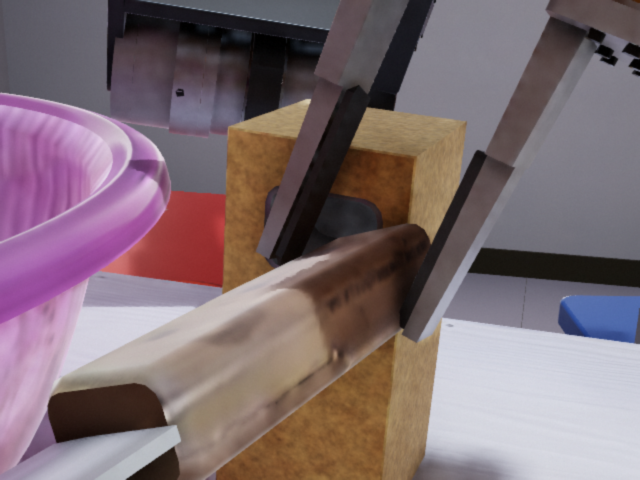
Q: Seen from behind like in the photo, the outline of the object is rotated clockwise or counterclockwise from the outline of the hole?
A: counterclockwise
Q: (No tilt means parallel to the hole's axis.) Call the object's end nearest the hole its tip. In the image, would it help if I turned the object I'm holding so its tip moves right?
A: No
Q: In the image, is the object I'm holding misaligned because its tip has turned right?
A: Yes
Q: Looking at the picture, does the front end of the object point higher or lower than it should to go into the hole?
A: lower
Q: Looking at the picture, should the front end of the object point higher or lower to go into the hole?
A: higher
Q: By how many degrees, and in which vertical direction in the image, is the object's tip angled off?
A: 3° down
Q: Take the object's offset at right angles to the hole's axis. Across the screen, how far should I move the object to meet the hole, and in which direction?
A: 19.6 mm to the left
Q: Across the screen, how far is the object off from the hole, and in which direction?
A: 19.6 mm to the right
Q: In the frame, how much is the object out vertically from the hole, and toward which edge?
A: 6.7 mm, toward the bottom edge
